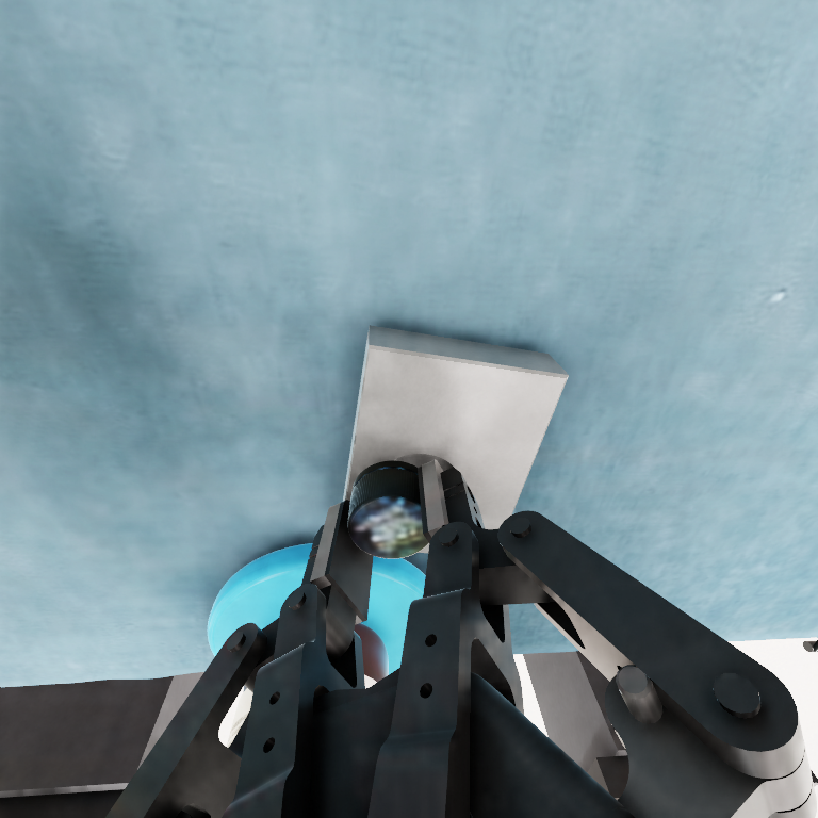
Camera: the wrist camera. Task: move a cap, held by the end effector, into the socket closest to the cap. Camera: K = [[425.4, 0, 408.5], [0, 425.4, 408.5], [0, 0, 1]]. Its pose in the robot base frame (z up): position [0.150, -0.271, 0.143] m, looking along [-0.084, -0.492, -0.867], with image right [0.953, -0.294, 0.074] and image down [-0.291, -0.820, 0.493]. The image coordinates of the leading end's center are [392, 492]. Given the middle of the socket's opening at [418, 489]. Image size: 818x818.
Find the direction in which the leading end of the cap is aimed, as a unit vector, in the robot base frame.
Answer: [0.01, -0.01, -1.00]
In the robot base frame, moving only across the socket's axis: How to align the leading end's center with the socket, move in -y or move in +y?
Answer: -y
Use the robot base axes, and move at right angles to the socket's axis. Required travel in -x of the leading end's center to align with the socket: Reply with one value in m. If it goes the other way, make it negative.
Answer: -0.0094
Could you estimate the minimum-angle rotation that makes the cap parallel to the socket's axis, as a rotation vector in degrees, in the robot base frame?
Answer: [0, 1, 0]
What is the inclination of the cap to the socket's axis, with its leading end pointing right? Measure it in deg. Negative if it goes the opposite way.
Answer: 0.7
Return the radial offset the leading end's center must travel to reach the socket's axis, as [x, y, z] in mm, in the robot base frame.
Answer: [9.4, -2.4, 0.0]
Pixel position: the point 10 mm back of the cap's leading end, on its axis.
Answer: [393, 511]
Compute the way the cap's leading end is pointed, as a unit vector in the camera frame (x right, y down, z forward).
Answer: [-0.06, -0.49, 0.87]
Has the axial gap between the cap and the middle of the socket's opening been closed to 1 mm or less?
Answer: yes
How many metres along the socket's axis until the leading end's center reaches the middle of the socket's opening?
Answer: 0.0005 m
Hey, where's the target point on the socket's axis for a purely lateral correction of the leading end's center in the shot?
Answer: [418, 490]
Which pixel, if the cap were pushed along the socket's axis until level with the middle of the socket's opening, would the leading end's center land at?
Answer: [392, 491]
